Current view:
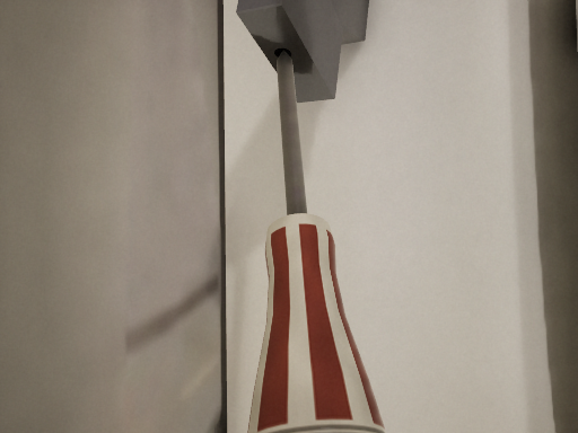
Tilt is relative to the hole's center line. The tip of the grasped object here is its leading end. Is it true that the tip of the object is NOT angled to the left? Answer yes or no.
no

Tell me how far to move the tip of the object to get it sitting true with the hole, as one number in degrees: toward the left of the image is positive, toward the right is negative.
-8.0°

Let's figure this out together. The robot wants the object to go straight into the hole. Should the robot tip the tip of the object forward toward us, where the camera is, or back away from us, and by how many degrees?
Forward toward us, 18.4 degrees.

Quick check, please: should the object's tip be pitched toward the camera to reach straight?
Yes

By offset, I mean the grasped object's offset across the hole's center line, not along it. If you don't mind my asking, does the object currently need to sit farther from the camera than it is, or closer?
farther
